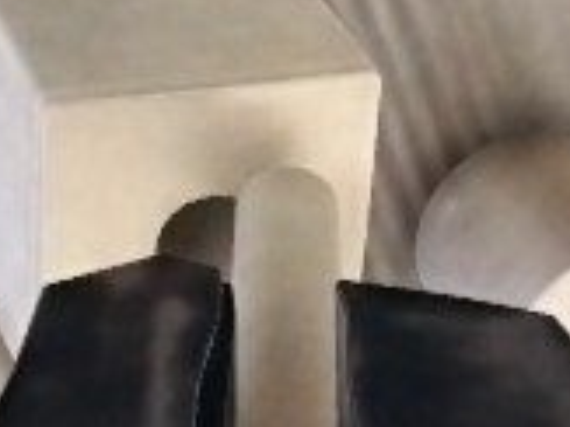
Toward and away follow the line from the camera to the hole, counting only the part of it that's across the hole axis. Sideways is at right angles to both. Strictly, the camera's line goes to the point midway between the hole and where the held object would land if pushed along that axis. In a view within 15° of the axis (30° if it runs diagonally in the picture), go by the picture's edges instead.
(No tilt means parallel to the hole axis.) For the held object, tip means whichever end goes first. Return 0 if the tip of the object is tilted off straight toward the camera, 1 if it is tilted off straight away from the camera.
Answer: 1
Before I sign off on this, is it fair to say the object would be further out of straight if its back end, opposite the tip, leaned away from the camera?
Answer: No
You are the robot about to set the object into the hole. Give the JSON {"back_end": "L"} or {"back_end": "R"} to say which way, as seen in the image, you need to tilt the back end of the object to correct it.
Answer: {"back_end": "R"}
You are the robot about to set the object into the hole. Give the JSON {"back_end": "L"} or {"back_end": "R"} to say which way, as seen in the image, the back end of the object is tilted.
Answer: {"back_end": "L"}
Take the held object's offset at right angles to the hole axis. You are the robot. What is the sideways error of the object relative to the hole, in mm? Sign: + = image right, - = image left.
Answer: +7 mm
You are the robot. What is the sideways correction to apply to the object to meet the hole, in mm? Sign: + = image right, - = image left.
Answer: -7 mm
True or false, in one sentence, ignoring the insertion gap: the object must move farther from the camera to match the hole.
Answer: True, it must move farther from the camera.
